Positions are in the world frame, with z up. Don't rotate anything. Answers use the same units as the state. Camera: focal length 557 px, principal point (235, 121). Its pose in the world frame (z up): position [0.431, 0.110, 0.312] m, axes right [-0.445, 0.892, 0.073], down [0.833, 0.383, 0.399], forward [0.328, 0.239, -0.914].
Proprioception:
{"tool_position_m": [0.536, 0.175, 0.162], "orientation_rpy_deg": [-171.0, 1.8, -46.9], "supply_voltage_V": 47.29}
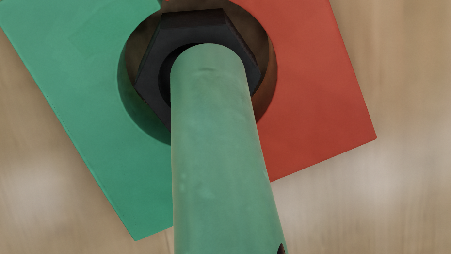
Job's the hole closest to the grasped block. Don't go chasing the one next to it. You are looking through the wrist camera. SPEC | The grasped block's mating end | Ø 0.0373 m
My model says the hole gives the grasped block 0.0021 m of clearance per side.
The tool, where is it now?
[0.536, 0.175, 0.162]
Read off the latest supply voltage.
47.29 V
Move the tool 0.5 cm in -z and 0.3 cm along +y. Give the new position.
[0.536, 0.178, 0.157]
